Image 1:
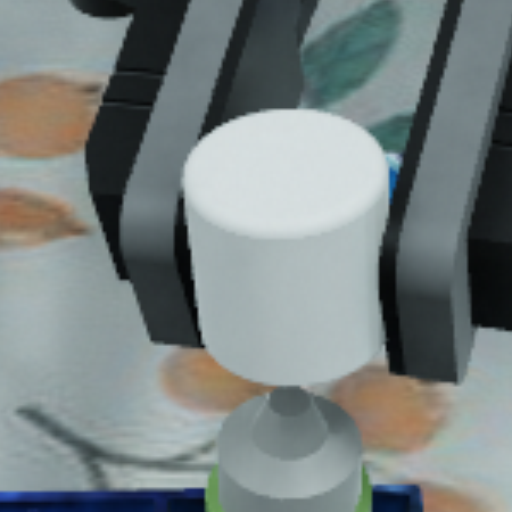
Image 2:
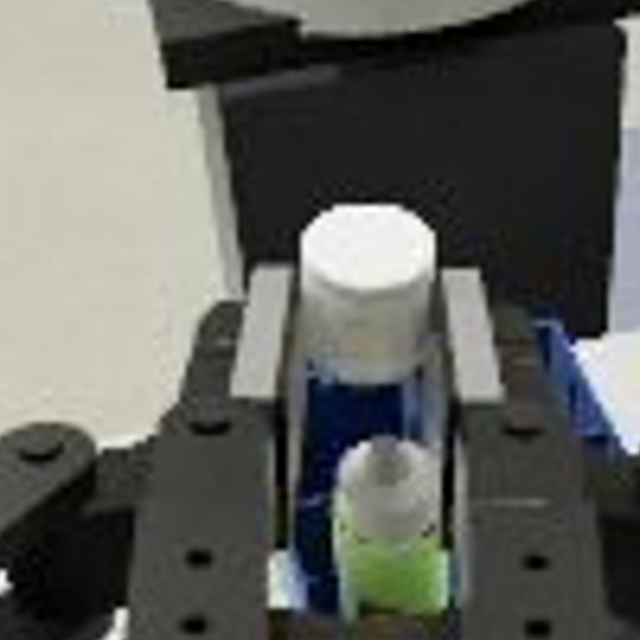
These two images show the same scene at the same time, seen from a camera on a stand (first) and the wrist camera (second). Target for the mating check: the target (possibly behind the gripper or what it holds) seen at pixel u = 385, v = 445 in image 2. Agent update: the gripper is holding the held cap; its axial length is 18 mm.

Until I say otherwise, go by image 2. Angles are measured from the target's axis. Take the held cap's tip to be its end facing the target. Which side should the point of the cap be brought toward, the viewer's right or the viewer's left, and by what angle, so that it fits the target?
The viewer's right, 4°

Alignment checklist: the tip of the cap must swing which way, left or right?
right

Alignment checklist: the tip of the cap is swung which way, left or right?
left

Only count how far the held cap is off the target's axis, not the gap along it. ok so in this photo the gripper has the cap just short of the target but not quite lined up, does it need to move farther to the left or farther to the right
farther to the right

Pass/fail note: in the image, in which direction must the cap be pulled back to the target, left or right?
Right

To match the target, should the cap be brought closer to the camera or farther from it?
Closer

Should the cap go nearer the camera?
Yes
